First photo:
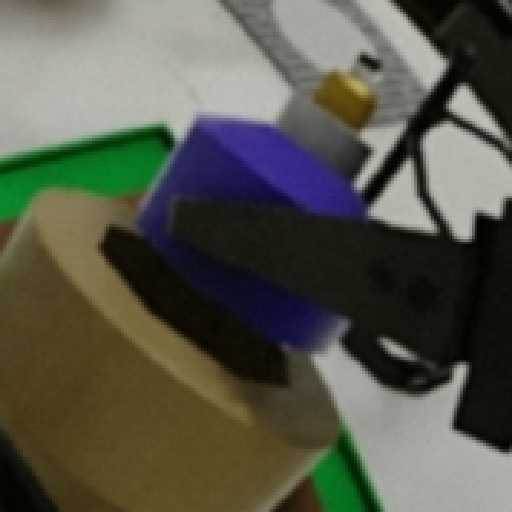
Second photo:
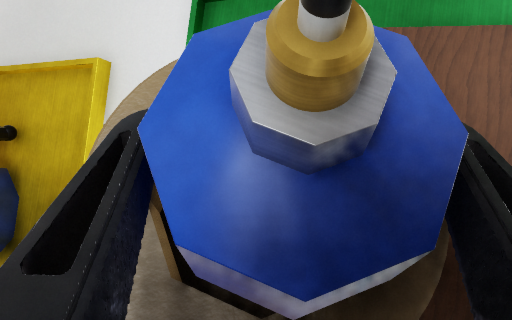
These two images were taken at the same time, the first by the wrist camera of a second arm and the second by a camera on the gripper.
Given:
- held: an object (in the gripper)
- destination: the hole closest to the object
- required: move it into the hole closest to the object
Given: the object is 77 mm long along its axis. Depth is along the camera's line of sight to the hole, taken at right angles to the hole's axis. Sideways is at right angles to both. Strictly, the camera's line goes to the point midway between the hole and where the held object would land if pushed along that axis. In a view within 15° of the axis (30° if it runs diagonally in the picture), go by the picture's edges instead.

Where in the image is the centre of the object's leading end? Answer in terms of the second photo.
(291, 187)
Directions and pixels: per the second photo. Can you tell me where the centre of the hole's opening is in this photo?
(263, 192)
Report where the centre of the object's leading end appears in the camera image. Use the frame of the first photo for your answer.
(232, 276)
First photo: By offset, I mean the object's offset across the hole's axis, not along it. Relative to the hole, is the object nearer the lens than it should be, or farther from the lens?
Farther
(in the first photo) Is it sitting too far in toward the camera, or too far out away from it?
Too far out away from it
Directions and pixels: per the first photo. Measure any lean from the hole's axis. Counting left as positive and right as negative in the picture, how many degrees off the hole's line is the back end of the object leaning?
1.9°
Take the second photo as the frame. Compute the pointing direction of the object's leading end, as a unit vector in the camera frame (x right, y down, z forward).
[0.01, 0.40, 0.92]
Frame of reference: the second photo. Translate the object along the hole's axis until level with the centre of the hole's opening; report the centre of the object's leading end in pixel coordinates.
(289, 198)
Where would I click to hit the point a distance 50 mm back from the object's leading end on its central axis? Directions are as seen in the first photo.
(324, 135)
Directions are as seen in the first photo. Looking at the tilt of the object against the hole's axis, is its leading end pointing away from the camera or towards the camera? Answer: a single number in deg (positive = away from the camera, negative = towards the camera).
-0.2
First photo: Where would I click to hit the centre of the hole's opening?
(198, 302)
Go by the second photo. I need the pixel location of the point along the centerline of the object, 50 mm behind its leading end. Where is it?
(309, 89)
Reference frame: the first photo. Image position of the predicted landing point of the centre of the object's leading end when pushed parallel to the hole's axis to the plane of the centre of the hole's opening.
(212, 303)
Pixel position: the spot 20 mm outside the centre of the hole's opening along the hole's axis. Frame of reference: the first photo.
(237, 248)
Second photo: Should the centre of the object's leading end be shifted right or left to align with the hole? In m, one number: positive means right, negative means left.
-0.0079
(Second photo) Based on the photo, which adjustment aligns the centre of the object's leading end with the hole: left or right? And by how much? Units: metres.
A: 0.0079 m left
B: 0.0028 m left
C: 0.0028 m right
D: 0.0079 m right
A
